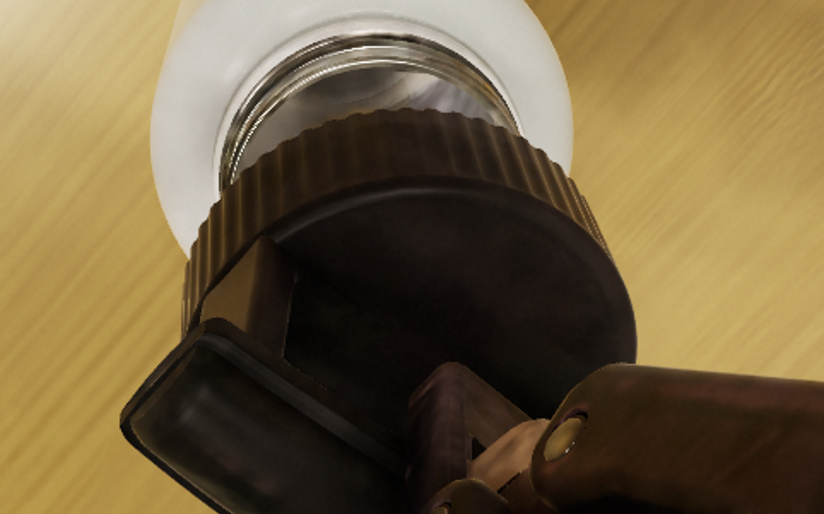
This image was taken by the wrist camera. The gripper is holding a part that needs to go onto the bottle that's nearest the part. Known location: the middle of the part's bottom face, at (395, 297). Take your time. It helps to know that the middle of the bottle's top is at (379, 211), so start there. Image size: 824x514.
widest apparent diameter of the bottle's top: 310 px
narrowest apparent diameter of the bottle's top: 290 px
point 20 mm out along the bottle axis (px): (387, 250)
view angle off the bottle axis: 20°
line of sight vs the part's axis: 35°
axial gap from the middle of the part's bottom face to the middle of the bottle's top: 41 mm
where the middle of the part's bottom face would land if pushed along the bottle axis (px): (378, 210)

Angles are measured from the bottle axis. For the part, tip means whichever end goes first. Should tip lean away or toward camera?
away
